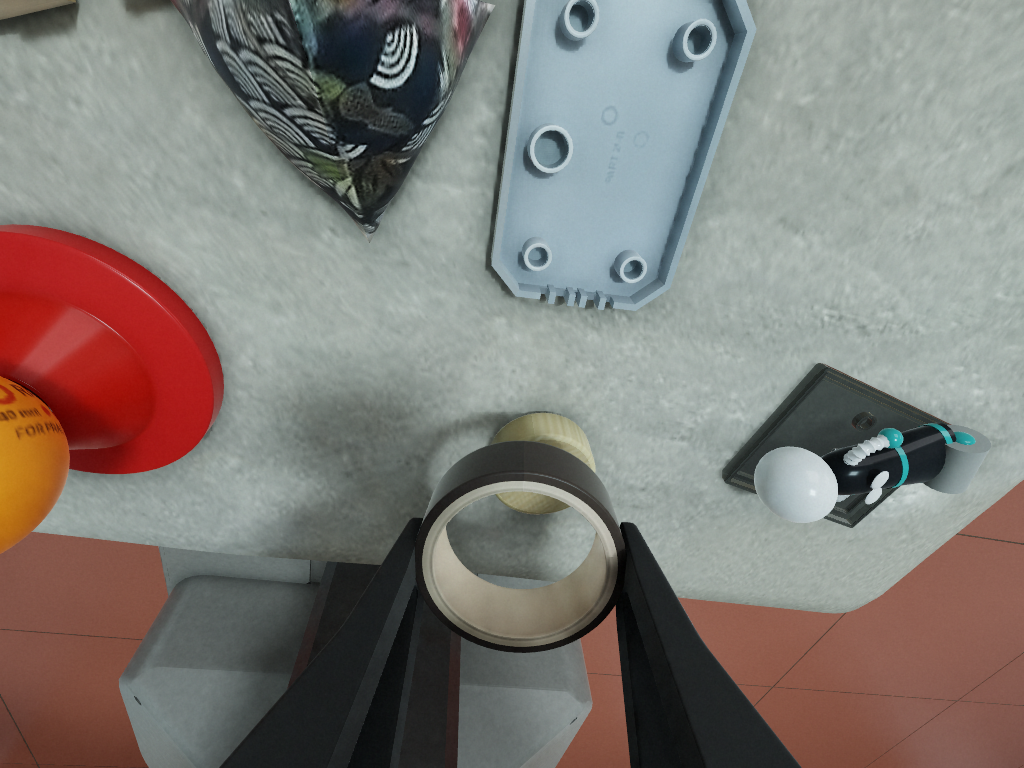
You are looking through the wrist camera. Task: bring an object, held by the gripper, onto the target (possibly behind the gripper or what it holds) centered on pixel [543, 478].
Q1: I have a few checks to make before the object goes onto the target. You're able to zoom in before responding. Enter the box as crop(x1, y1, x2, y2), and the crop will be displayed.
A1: crop(400, 310, 670, 580)
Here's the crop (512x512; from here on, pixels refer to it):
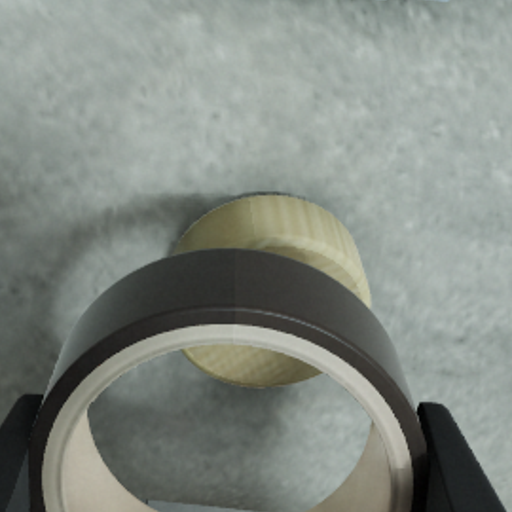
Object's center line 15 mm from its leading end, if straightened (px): (238, 503)

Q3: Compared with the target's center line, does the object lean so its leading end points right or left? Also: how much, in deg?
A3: Right, 4°
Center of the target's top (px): (271, 318)

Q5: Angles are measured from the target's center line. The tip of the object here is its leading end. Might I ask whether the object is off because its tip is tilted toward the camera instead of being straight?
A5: No

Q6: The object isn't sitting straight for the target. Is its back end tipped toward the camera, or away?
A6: Toward
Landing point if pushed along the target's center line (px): (218, 308)
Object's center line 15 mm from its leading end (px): (226, 480)
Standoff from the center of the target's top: 20.4 mm

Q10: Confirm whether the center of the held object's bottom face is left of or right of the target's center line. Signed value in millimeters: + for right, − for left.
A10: -8.1

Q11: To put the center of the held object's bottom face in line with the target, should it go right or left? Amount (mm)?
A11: Right, 8.1 mm

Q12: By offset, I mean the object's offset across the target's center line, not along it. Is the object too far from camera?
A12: No

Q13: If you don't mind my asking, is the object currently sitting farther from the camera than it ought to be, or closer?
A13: closer
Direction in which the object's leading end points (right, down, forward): [0.03, -0.29, 0.96]
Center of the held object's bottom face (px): (228, 409)
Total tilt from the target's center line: 16°
